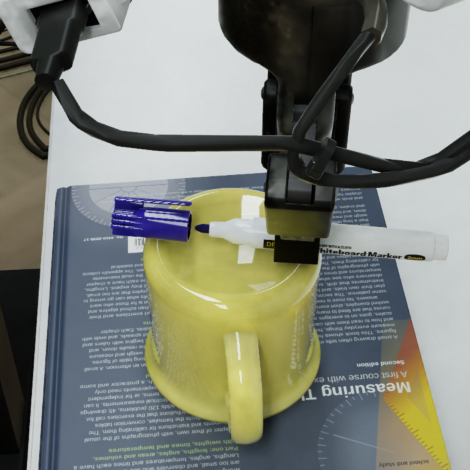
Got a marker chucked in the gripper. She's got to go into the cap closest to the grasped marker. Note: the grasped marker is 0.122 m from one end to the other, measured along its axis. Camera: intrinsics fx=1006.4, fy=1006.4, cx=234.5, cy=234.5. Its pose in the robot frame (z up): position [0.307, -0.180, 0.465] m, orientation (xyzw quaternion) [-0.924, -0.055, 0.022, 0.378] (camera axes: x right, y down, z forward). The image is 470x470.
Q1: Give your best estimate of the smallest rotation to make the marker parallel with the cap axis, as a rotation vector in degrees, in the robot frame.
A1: [0, 1, -1]
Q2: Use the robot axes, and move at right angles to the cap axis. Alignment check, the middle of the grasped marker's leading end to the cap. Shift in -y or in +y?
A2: +y
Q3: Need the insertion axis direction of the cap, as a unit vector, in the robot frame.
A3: [-1.00, 0.00, 0.02]
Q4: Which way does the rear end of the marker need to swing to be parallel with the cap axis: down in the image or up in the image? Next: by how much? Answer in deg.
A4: down, 1 degree
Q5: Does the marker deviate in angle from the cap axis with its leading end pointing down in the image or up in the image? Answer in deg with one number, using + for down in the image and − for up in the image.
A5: 1
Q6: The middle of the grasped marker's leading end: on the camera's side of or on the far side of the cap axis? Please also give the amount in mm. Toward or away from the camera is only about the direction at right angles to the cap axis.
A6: Unclear from this view: somewhere between 9 mm to the camera's side and 10 mm to the far side. A closer look or another angle would help.
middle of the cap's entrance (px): x=189, y=226
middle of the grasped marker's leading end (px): x=194, y=227
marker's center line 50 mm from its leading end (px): x=297, y=235
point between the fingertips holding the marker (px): x=297, y=246
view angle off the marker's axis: 84 degrees
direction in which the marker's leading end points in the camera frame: [-0.99, -0.08, 0.06]
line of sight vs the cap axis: 84 degrees
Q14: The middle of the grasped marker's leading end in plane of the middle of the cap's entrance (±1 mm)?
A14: no
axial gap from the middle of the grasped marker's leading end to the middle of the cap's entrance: 3 mm
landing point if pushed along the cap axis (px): x=189, y=227
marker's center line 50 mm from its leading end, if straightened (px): x=297, y=237
